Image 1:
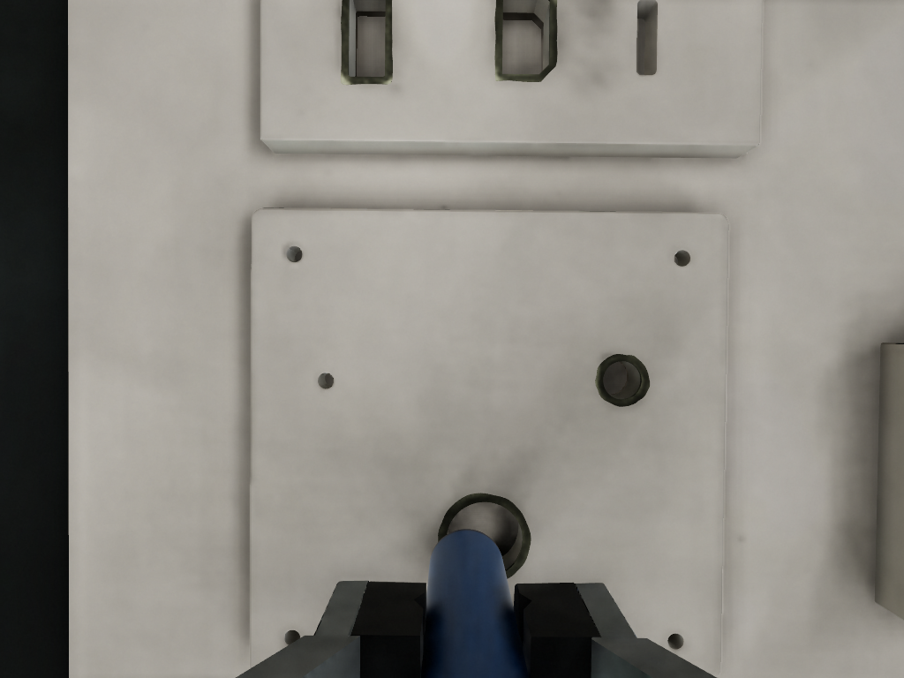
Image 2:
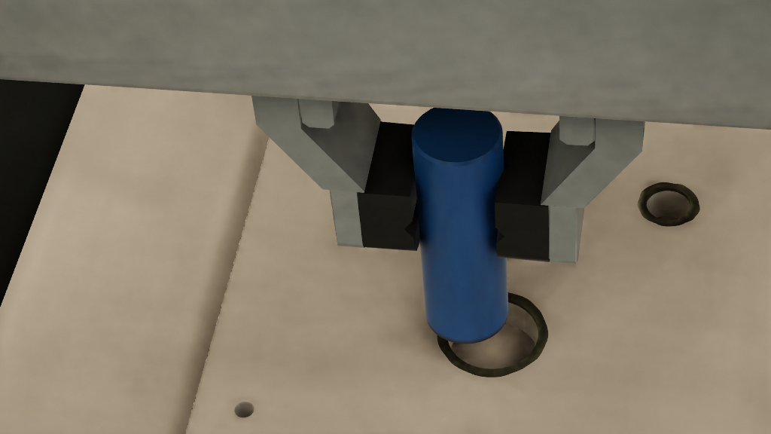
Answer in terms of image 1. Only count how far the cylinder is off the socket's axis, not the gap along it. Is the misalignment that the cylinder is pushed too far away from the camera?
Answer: Yes
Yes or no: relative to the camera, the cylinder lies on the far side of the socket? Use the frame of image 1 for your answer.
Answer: Yes
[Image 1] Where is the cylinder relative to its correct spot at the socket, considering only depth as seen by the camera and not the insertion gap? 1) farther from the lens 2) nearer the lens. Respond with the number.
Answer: 1
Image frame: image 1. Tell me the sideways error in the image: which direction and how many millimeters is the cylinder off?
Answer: Left, 5 mm
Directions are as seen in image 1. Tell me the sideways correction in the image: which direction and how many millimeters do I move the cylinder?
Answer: Right, 5 mm
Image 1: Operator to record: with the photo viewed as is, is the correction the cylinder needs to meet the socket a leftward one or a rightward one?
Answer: Rightward
